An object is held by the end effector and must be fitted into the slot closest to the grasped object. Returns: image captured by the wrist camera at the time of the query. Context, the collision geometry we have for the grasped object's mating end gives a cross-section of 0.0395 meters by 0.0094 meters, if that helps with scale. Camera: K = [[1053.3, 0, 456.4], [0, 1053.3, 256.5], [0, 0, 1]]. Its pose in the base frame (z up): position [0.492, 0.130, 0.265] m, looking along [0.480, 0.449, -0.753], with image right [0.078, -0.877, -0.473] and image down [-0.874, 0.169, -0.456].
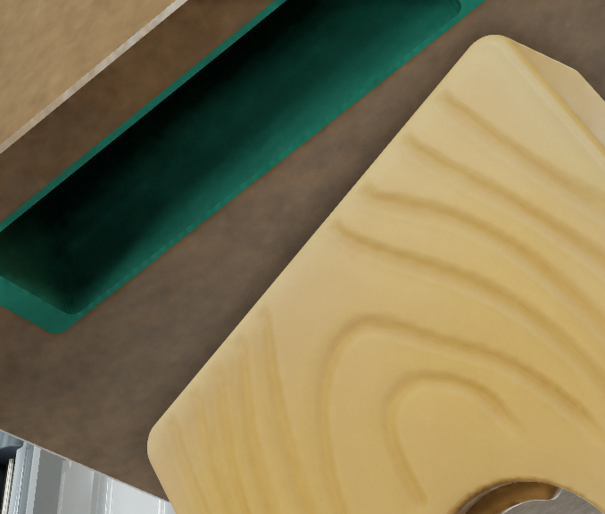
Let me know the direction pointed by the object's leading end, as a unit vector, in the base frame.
[0.80, 0.54, 0.25]
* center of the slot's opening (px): (221, 130)
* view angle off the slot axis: 38.2°
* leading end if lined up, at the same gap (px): (281, 269)
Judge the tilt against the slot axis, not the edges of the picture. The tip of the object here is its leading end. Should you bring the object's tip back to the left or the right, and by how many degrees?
The right, 6.8°
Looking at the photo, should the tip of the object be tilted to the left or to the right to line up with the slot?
To the right.
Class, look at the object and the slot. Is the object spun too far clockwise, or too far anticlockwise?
anticlockwise
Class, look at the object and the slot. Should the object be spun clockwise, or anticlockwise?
clockwise
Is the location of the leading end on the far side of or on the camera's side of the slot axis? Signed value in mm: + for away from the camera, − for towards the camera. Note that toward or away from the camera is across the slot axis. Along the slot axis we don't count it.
1.4
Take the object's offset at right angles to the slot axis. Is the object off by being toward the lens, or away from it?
Away from the lens, 1.4 mm.
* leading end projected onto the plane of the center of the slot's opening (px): (273, 123)
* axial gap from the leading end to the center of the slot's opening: 16.0 mm
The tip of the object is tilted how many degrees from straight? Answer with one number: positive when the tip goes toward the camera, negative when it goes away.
+12.8°
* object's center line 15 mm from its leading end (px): (456, 433)
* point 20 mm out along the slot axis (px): (299, 310)
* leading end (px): (339, 257)
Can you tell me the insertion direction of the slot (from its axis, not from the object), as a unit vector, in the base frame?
[0.85, 0.53, 0.00]
